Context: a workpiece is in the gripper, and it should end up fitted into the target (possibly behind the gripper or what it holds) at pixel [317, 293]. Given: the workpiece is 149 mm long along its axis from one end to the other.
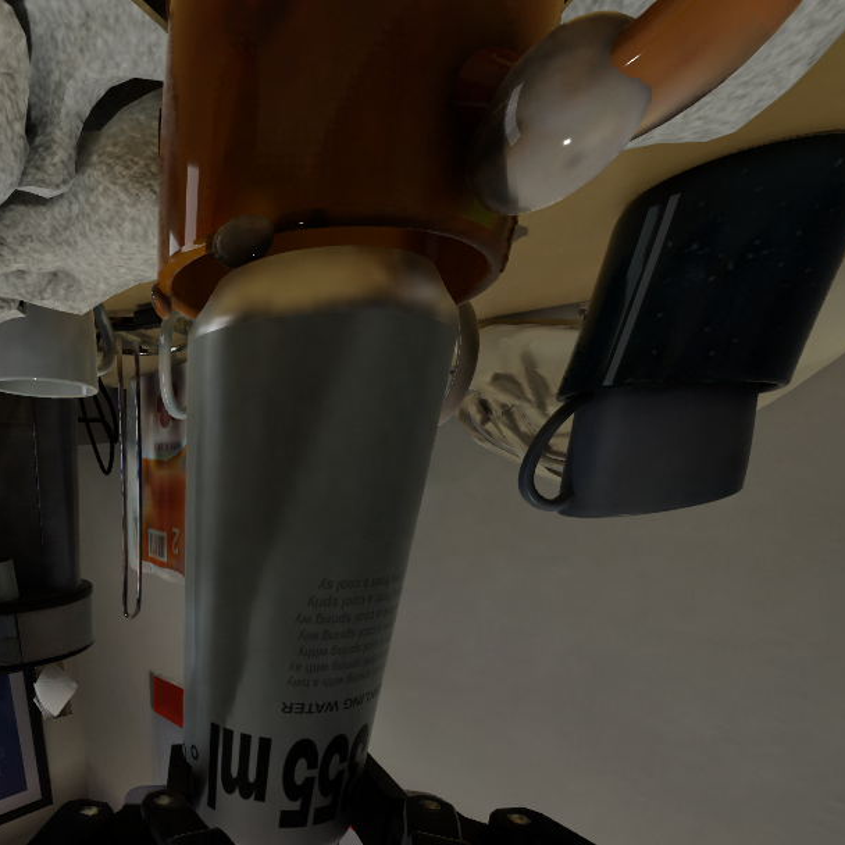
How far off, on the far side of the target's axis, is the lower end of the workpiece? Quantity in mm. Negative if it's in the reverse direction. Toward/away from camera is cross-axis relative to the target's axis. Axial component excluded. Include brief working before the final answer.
Leading end at [321, 285], target at [317, 293]
Gap along the axis ≈ 6.8 mm
Pushed straight in, it lands at [325, 243]
Its miss has a component of 49.2 px to the near side
Scale that way ≈ 1.57 px/mm
Offset = 49.2 / 1.57 = 31.3 mm
=> -31.3
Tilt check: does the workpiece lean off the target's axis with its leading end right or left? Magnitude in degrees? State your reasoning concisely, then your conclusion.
Leading end at [321, 285]
50 mm back along its center line: [294, 529]
If it were straight, that would be at [292, 530]
The difference has a component of 1.7 px right
At about 3.87 px/mm, that's 1.7 / 3.87 = 0.4 mm
Its rear end leans asin(0.4 / 50) = 0° that way
=> 0°
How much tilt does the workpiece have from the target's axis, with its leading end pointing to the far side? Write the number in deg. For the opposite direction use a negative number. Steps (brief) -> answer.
If it were straight, the workpiece would be seen about 75° from end-on
It's seen about 76° from end-on
Its rear end leans 76 - 75 = 1° to the far side, so its leading end points to the near side
=> -1
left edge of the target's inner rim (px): [174, 301]
